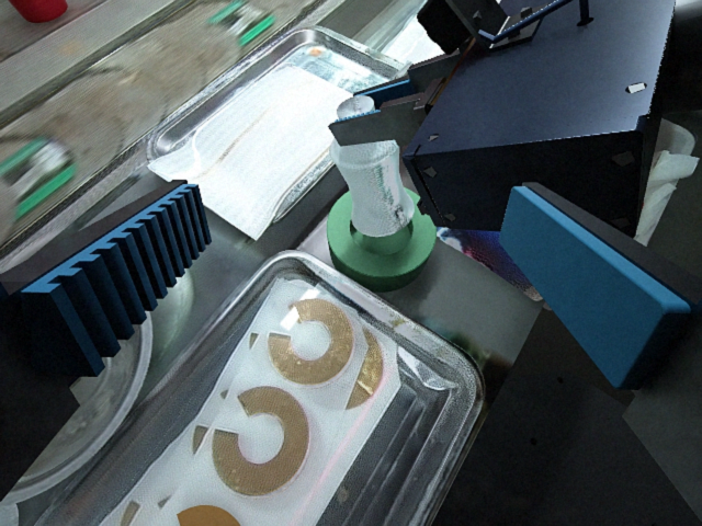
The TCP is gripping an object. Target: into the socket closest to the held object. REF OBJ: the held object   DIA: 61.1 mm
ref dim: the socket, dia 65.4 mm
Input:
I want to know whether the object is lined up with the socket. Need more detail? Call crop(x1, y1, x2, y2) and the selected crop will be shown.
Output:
crop(250, 30, 480, 260)
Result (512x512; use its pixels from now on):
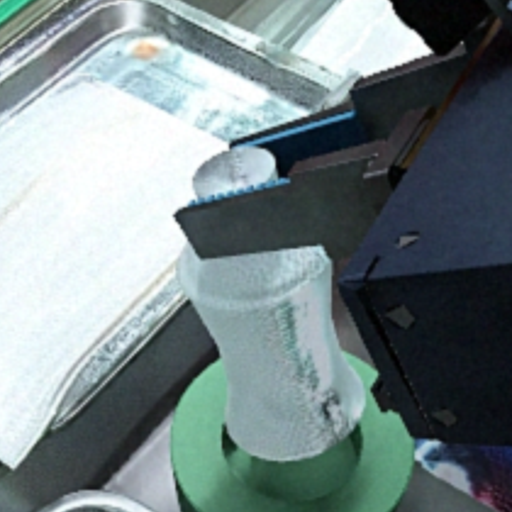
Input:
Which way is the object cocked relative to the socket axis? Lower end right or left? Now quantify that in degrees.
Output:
right, 14°
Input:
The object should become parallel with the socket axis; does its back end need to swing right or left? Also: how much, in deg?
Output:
right, 14°
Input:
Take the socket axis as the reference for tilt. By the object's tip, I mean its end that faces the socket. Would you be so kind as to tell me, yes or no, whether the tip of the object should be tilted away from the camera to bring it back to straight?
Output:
Yes
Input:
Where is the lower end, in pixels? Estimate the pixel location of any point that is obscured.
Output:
(293, 403)
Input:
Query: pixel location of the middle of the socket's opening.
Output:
(291, 438)
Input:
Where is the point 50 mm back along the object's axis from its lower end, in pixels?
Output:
(270, 316)
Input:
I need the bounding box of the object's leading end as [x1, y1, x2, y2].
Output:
[224, 351, 364, 461]
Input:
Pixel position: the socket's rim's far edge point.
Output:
(299, 379)
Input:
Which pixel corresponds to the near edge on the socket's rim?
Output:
(283, 501)
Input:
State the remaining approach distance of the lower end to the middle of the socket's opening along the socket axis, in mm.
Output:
27 mm
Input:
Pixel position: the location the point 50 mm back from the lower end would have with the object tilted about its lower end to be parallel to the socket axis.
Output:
(302, 328)
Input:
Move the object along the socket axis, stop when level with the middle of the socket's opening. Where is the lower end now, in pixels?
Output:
(289, 436)
